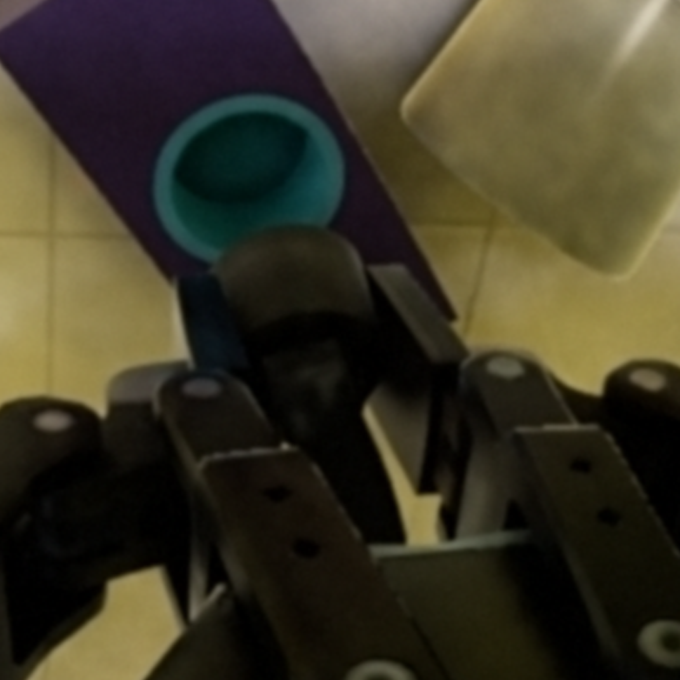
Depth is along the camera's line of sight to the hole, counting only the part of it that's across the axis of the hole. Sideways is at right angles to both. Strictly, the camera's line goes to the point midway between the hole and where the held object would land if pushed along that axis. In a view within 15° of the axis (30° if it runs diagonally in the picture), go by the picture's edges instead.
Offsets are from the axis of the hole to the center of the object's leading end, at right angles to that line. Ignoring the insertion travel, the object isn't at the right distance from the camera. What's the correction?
Bring it closer to the camera.
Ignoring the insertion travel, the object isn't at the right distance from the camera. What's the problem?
It's too far from the camera.
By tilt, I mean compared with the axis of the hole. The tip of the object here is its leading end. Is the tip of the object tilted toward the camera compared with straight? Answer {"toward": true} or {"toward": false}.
{"toward": true}
